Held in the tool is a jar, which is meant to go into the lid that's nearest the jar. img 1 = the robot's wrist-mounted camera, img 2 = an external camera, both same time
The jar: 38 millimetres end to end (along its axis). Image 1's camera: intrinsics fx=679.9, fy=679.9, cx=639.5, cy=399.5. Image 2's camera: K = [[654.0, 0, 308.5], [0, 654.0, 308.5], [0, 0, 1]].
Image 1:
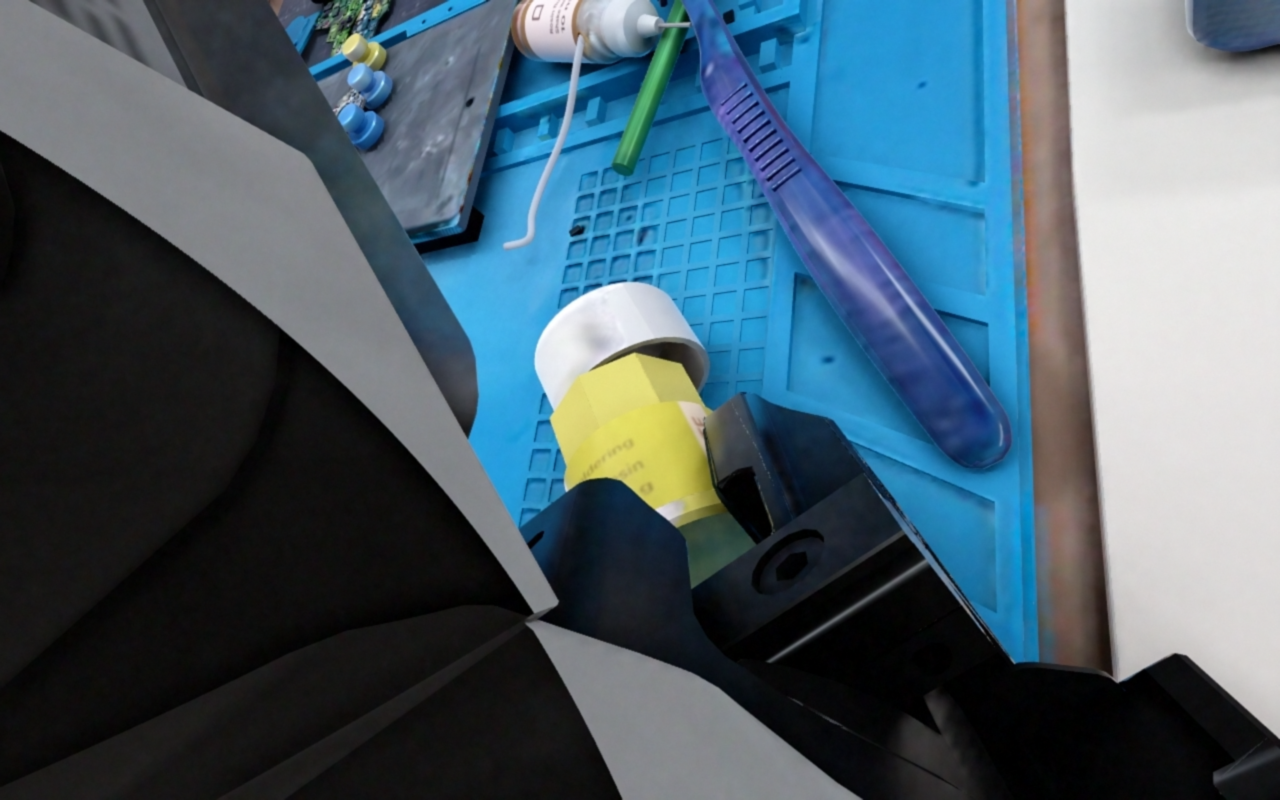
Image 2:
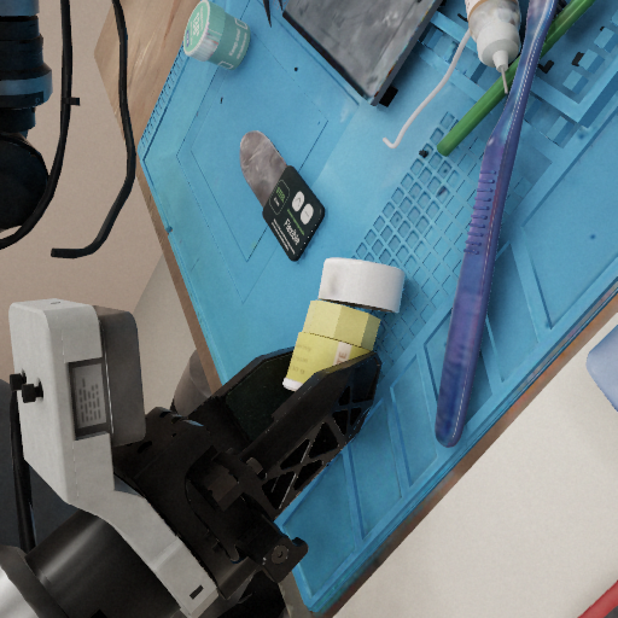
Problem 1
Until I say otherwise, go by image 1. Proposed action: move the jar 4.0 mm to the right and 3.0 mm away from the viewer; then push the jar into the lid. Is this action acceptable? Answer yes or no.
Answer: No. Swing the jar's tail end 3° to the right and 6° away from the viewer, pivoting on its leading end. Then make that move, and push it straight in.
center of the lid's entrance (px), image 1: [637, 395]
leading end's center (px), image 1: [622, 408]
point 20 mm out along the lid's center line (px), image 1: [678, 471]
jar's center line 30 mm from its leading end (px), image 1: [676, 528]
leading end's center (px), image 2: [345, 310]
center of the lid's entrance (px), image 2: [358, 305]
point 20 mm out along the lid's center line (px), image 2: [350, 352]
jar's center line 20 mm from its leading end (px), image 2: [332, 355]
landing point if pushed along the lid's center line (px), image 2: [346, 303]
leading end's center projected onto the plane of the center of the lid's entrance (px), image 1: [616, 398]

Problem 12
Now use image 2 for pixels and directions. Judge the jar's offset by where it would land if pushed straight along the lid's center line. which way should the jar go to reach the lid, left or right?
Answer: right

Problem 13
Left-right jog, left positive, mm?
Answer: -5.0 mm
